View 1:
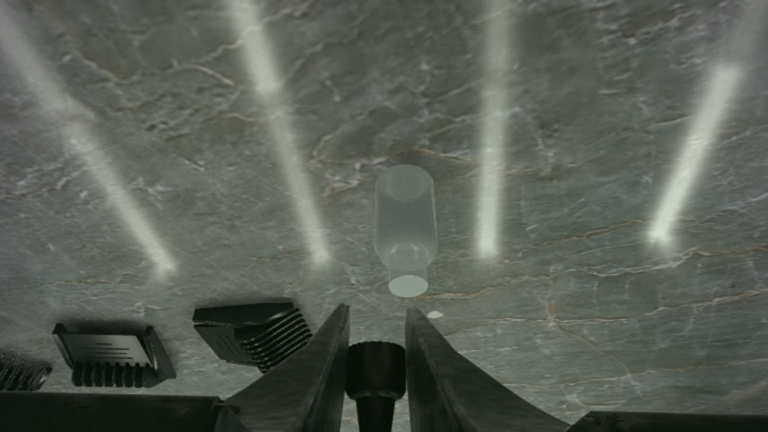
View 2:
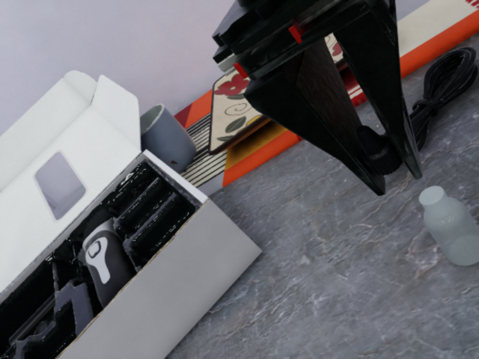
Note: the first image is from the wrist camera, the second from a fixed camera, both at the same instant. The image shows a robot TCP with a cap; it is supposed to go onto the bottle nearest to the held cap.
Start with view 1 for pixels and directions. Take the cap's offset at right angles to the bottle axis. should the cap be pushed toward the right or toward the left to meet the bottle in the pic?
toward the right

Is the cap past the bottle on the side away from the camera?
No

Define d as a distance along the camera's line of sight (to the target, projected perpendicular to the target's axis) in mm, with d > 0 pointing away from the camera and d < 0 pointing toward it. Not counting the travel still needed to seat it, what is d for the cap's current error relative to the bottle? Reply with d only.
-5.7

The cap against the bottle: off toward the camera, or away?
toward the camera

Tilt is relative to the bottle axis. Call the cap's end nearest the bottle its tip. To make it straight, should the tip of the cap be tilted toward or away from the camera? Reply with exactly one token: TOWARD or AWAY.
AWAY

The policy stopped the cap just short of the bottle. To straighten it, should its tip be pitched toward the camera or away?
Its tip should be pitched away from the camera.
